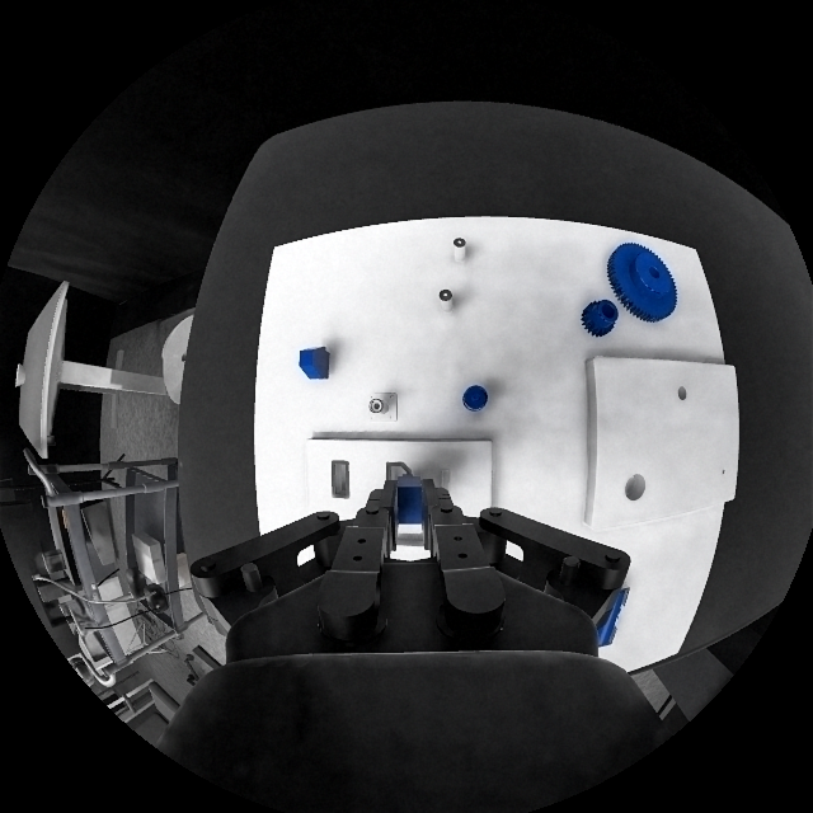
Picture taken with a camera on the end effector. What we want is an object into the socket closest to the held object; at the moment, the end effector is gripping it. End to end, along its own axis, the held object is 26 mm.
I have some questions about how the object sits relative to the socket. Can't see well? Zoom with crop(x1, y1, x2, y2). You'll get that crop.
crop(340, 400, 470, 530)
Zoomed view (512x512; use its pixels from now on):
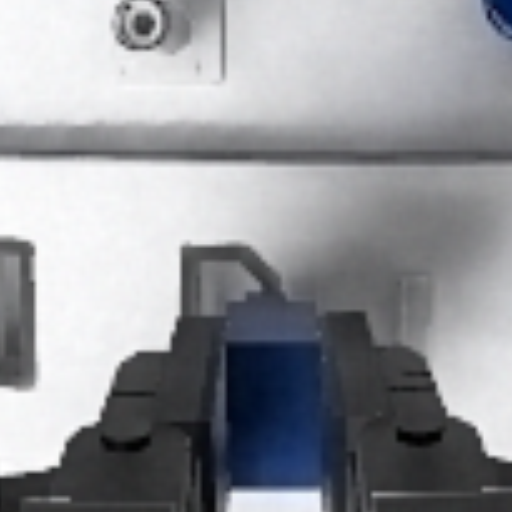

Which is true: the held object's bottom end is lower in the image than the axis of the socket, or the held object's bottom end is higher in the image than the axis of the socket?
Lower

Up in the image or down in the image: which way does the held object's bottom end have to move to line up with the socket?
Up

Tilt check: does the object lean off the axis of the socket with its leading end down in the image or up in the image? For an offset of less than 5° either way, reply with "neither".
Up

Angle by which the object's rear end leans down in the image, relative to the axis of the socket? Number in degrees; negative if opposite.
9
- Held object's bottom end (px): [272, 344]
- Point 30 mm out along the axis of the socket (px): [181, 367]
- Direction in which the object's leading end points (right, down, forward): [0.00, -0.09, 1.00]

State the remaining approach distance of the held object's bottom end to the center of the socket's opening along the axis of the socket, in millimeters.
Unclear at this size: about 0 to 9 mm. A closer look would help.
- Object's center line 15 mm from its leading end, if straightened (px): [253, 367]
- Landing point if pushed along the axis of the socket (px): [275, 341]
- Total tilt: 13°
